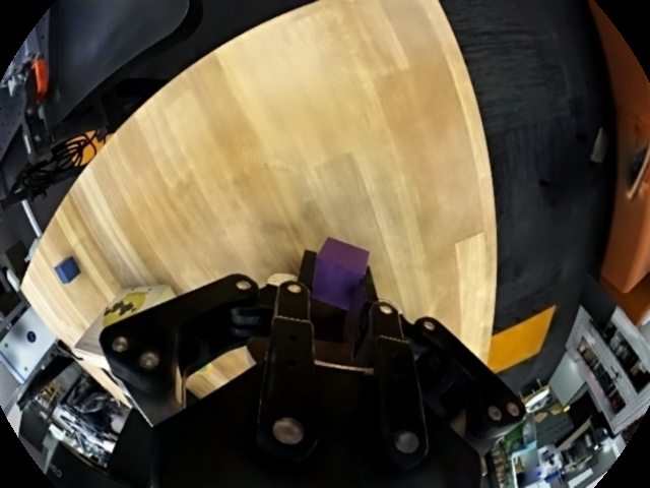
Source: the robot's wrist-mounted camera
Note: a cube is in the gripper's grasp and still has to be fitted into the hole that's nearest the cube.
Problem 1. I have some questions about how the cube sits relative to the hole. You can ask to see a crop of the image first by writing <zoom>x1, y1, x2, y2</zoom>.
<zoom>240, 220, 380, 360</zoom>
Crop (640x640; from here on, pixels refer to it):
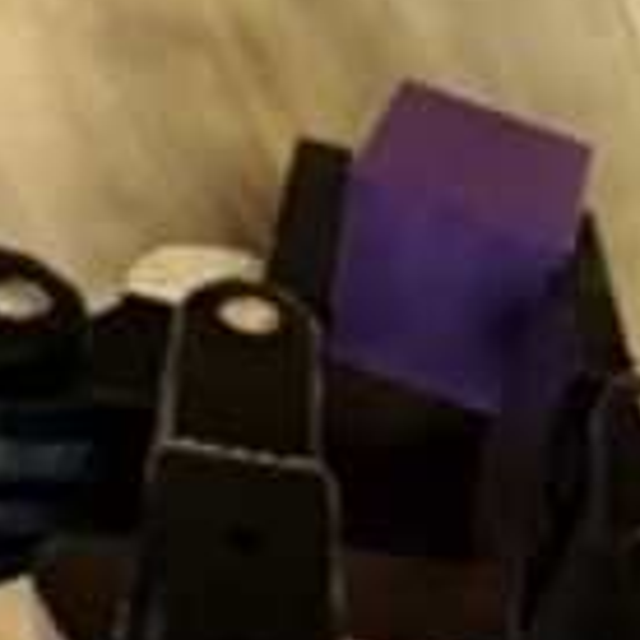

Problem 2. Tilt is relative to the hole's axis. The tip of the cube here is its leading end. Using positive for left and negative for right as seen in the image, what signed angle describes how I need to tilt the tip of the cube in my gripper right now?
-7°

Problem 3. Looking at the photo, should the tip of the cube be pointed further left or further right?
It should be pointed further right.

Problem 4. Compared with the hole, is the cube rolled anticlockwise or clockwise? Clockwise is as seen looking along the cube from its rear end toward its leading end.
Clockwise

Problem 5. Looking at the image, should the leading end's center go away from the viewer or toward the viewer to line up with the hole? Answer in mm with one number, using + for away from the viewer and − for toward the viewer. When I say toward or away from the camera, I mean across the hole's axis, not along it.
-13

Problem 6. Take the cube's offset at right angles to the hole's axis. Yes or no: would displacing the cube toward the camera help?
Yes

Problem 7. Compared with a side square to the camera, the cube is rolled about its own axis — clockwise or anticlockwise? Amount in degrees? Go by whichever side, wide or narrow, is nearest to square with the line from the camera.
Clockwise, 1°

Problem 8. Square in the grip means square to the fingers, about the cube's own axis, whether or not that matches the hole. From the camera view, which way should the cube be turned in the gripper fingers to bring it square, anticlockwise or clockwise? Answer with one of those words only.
anticlockwise

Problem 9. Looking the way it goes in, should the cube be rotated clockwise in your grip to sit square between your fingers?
No

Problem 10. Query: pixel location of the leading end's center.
(423, 321)

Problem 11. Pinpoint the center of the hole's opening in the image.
(387, 469)

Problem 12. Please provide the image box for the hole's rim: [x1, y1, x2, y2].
[265, 383, 498, 563]

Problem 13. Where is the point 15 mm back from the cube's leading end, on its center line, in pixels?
(456, 229)

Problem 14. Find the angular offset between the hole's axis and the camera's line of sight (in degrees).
44°

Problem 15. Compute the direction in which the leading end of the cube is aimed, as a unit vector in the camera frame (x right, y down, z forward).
[-0.25, 0.84, 0.48]

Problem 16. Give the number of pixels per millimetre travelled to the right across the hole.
8.0

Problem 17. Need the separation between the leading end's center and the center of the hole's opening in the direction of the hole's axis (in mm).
14 mm

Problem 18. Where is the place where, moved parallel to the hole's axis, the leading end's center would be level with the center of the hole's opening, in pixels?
(408, 401)
